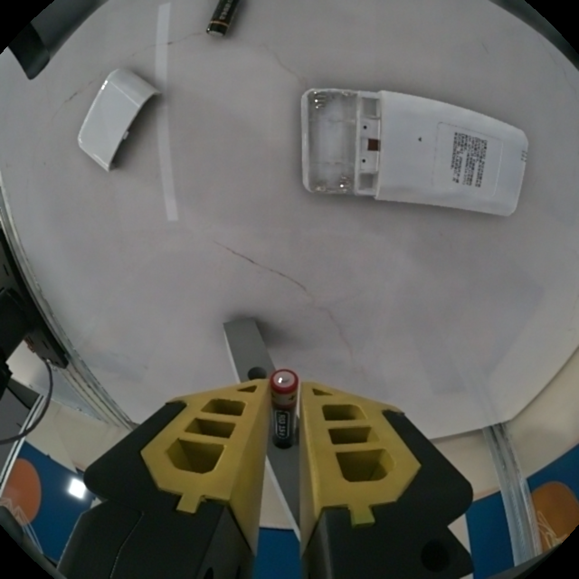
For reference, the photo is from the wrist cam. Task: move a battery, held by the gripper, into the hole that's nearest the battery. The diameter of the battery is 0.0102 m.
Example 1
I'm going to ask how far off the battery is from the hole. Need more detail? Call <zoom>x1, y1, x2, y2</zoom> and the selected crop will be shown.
<zoom>240, 380, 340, 480</zoom>
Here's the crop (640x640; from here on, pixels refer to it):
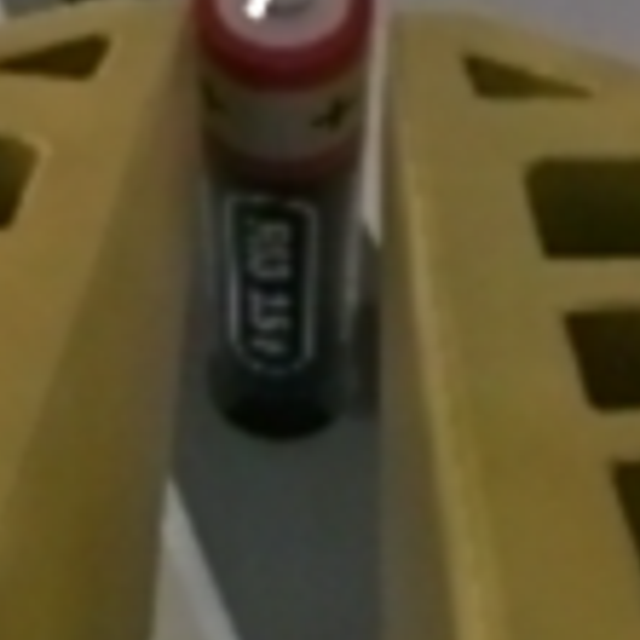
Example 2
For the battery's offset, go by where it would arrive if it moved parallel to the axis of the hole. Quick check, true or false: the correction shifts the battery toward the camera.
True
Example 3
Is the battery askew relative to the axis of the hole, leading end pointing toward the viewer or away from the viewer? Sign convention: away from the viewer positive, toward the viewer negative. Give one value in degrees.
-4
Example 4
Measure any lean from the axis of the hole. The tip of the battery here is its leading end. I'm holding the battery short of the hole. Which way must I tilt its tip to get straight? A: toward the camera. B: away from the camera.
B
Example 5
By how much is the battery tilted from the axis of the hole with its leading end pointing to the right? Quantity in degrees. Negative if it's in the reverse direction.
1
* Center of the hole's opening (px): [280, 375]
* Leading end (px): [282, 343]
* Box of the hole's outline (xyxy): [205, 311, 354, 442]
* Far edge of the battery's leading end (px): [286, 286]
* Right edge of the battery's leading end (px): [351, 346]
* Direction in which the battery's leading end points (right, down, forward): [-0.02, 0.85, 0.52]
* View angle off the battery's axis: 26 deg
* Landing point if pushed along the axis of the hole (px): [282, 358]
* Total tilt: 4 deg
